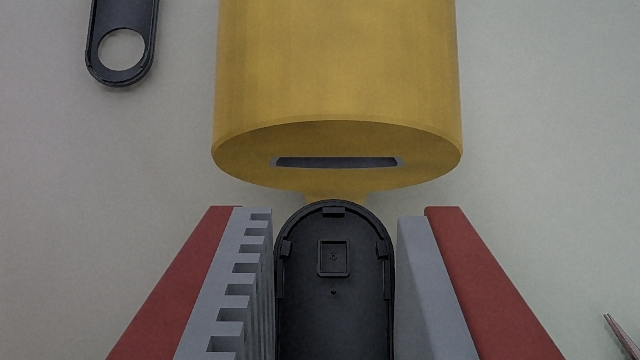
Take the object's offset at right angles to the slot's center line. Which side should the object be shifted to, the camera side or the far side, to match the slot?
The far side, 4.6 mm.
